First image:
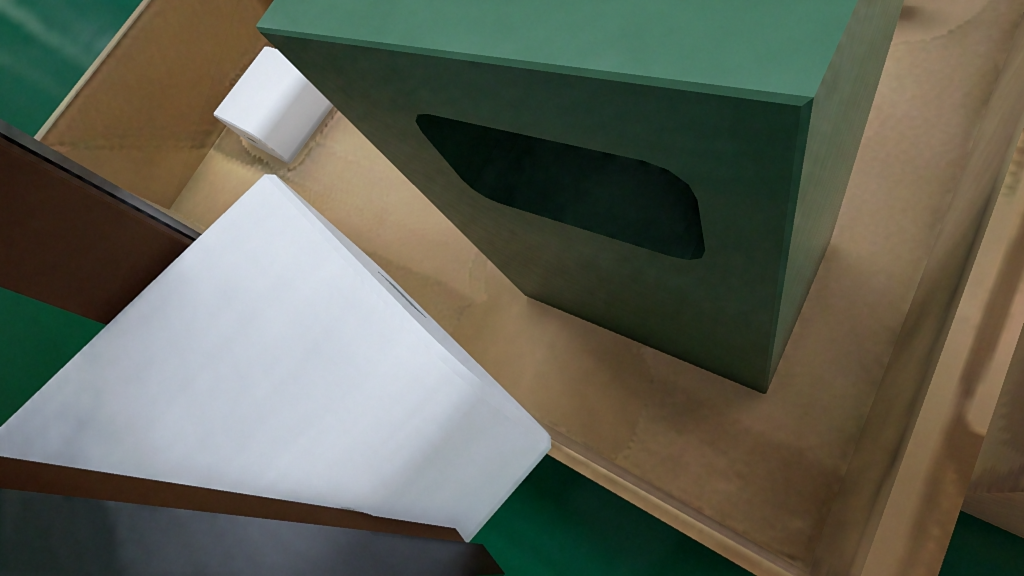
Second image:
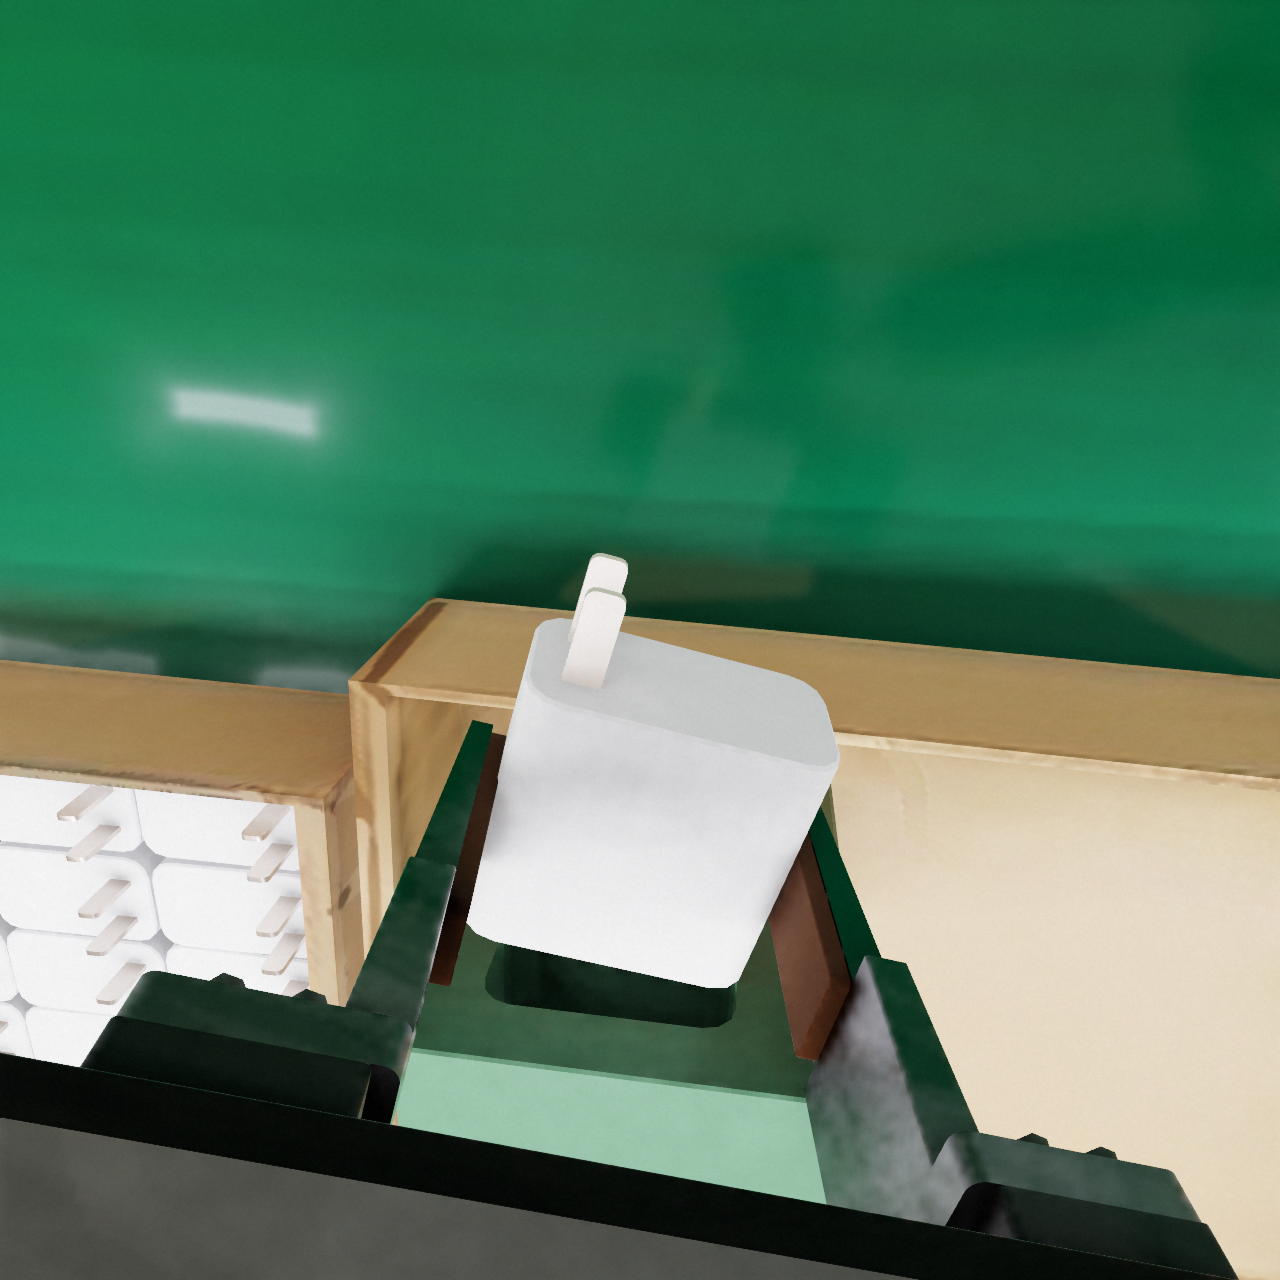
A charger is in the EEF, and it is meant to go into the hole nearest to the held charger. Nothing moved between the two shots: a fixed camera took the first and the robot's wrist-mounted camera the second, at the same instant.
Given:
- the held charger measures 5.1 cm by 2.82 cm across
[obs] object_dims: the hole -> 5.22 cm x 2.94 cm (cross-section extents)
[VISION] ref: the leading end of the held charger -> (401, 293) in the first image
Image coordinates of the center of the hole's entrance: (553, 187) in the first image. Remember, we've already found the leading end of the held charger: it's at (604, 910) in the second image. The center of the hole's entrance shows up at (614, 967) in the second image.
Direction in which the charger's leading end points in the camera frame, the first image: [0.68, -0.73, 0.12]

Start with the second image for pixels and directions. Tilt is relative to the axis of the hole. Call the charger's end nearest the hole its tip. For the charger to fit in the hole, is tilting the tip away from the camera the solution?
No

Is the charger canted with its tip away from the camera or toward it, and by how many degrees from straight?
Tip away from the camera, 7°
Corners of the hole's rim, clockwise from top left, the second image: (510, 911), (738, 937), (735, 1032), (476, 1000)
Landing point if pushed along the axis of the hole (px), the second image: (599, 1036)

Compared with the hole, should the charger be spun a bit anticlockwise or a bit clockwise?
clockwise

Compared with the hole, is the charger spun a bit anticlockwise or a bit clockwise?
anticlockwise

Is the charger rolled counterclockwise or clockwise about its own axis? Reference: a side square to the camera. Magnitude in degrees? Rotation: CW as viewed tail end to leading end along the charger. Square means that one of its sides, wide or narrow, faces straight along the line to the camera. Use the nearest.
Counterclockwise, 12°
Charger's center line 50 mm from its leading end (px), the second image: (686, 685)
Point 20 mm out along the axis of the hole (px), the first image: (498, 287)
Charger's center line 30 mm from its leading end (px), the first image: (229, 471)
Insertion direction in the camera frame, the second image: [-0.05, 0.93, 0.37]

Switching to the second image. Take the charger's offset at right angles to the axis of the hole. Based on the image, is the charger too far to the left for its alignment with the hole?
Yes
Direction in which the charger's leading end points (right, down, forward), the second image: [-0.28, 0.84, 0.46]

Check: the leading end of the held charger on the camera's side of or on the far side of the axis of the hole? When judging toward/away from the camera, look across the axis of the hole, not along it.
Camera's side

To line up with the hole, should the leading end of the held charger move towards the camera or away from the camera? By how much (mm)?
Away, 20 mm
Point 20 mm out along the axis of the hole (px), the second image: (618, 888)
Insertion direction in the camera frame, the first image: [0.46, -0.87, 0.17]
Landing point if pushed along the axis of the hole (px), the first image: (507, 109)
